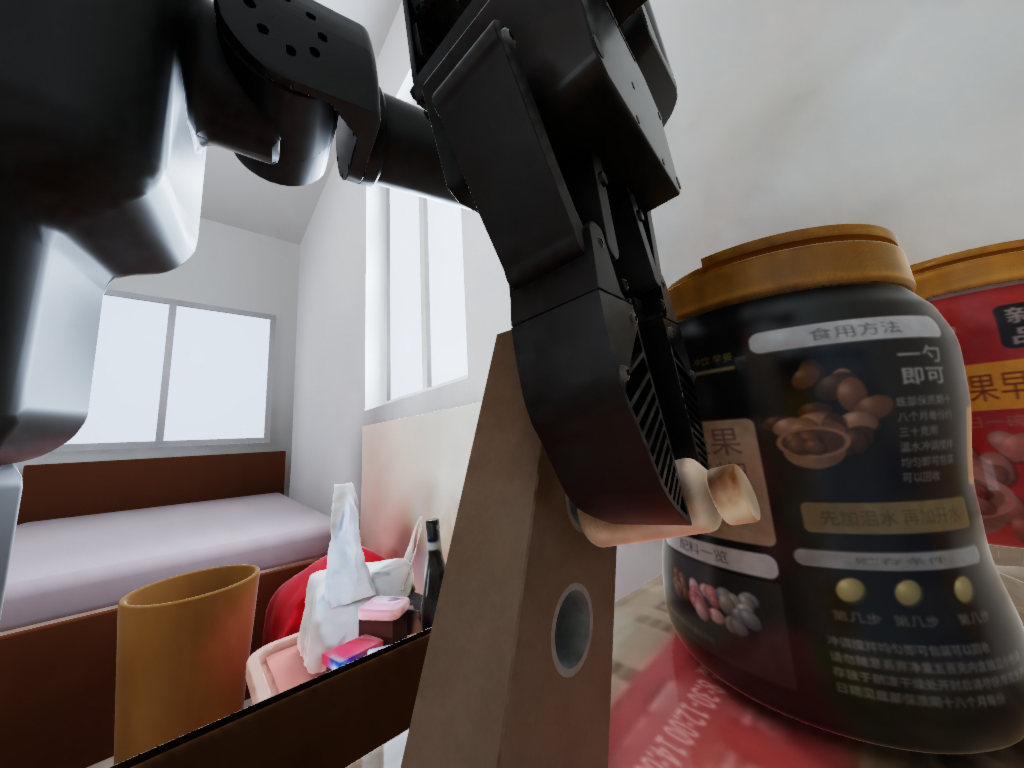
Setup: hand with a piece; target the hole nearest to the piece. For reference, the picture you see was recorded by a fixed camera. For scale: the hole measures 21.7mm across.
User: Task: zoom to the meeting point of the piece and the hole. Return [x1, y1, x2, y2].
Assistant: [520, 380, 810, 670]
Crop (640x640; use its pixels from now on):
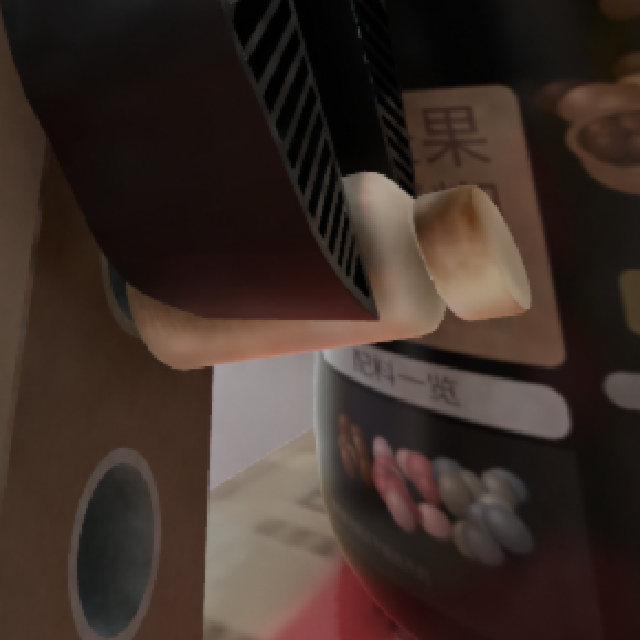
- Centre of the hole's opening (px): (141, 254)
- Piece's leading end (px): (160, 299)
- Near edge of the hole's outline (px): (107, 250)
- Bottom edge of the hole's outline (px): (141, 324)
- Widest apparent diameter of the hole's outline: 135 px
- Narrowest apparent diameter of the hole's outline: 64 px
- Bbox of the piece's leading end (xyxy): [120, 233, 196, 370]
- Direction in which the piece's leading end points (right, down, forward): [-0.70, 0.39, 0.59]
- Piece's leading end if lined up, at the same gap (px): (172, 256)
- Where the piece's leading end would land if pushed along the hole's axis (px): (129, 296)
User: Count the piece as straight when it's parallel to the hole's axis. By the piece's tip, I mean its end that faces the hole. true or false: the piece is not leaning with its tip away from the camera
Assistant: false
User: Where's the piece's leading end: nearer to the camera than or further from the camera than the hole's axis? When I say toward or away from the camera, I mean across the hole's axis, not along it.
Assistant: Nearer
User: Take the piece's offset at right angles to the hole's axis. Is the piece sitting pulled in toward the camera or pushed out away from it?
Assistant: Pulled in toward the camera, 4.0 mm.
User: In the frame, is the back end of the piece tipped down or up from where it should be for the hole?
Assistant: up
